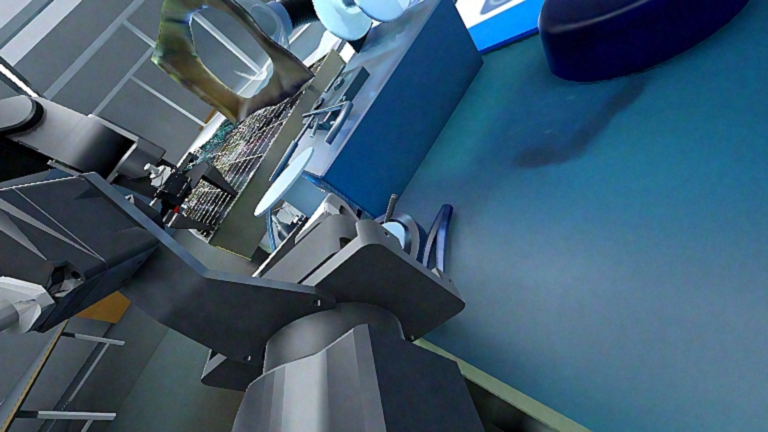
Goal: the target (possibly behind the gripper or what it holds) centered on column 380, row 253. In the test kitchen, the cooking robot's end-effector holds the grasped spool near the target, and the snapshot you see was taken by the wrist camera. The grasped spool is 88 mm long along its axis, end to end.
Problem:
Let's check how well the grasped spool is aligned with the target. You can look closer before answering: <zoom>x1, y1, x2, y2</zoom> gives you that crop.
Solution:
<zoom>280, 150, 510, 380</zoom>
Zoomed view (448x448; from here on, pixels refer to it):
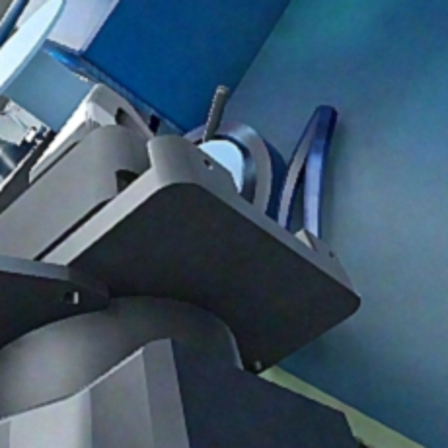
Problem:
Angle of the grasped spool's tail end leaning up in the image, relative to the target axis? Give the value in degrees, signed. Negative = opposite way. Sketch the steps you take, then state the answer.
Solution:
Leading end at (190, 198)
50 mm back along its center line: (96, 126)
If it were straight, that would be at (97, 141)
The difference has a component of 12.7 px up in the image
At about 2.86 px/mm, that's 12.7 / 2.86 = 4.4 mm
Its tail end leans asin(4.4 / 50) = 5° that way, so its leading end points down in the image
Answer: 5
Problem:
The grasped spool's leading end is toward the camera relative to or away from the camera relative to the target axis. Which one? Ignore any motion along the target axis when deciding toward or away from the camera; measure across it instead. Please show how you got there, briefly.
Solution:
Leading end at (190, 198), target at (194, 201)
Gap along the axis ≈ 7.6 mm
Pushed straight in, it lands at (202, 206)
Its miss has a component of 9.3 px toward the camera
Scale that way ≈ 1.6 px/mm
Offset = 9.3 / 1.6 = 5.8 mm
Answer: Toward
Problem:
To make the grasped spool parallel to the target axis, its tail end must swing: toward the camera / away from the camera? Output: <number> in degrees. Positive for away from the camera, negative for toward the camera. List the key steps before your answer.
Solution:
If it were straight, the grasped spool would be seen about 49° from end-on
It's seen about 59° from end-on
Its tail end leans 59 - 49 = 10° away from the camera, so its leading end points toward the camera
Answer: -10
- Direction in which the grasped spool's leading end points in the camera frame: [0.67, 0.58, 0.46]
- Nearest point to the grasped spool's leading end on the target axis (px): (182, 193)
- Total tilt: 10 degrees
